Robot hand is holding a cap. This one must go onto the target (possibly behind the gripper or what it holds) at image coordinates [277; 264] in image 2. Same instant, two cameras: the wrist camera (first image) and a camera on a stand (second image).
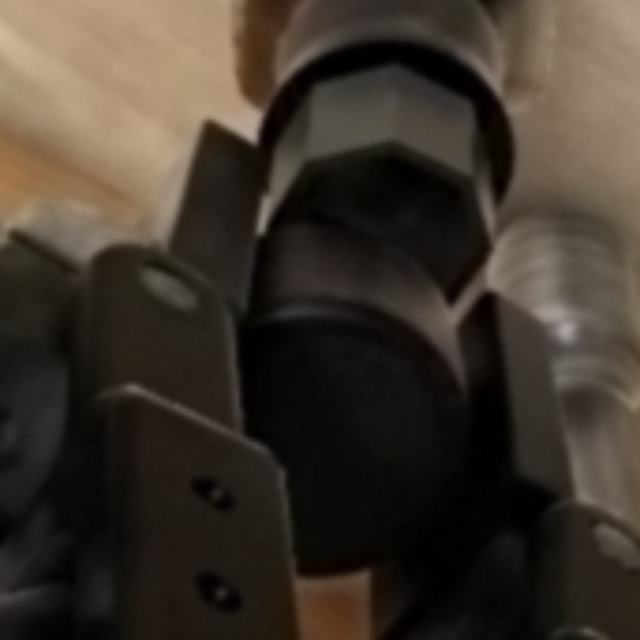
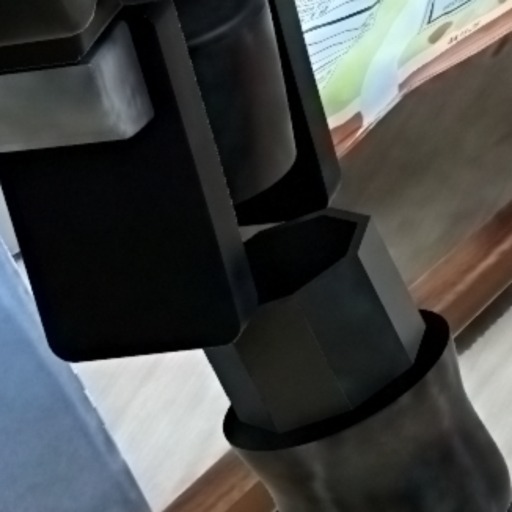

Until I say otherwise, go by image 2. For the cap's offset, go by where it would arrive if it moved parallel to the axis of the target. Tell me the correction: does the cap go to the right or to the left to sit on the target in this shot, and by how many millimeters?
To the right, 5.6 millimeters
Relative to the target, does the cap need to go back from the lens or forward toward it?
Forward toward the lens, 5.3 mm.
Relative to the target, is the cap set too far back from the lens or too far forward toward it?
Too far back from the lens, 5.3 mm.
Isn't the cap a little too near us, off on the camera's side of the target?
No
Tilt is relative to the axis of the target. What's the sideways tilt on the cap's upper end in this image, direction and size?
Right, 13°
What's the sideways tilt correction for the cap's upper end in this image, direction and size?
Left, 13°
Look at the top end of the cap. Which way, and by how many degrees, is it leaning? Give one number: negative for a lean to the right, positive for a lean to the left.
-13°
